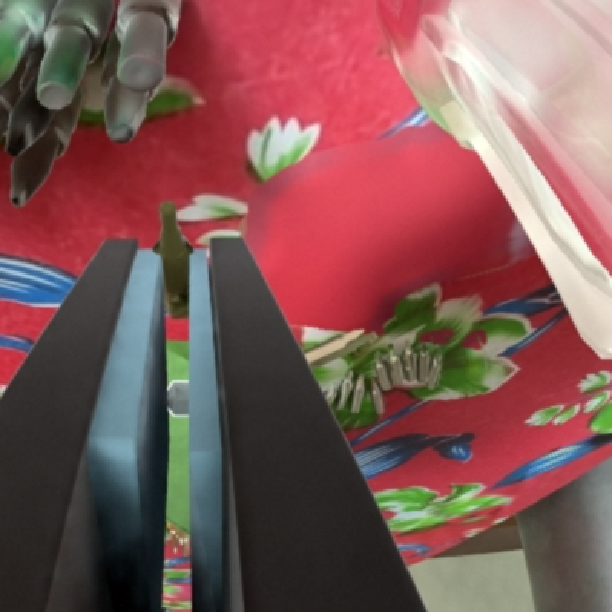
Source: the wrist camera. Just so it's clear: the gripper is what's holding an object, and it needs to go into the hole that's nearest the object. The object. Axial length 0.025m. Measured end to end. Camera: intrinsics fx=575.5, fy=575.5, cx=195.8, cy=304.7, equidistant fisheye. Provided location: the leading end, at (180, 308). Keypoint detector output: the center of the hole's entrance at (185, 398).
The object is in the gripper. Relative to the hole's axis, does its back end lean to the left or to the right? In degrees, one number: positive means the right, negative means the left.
0.2
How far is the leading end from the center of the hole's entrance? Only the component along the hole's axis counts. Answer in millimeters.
56.1 mm
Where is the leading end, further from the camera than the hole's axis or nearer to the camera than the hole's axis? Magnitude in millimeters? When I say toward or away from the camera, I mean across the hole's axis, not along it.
Nearer, 3.4 mm
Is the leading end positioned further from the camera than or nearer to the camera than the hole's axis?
Nearer
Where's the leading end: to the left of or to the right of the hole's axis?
Right
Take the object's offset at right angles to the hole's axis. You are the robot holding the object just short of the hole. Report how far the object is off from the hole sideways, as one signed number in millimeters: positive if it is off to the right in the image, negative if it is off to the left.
+1.8 mm
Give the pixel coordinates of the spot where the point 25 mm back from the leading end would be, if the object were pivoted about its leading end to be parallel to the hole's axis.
(166, 204)
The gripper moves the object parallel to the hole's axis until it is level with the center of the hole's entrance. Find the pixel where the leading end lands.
(195, 411)
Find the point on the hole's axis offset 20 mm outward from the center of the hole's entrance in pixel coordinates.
(179, 370)
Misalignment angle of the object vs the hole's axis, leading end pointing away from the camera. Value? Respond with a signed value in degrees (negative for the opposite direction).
0.4
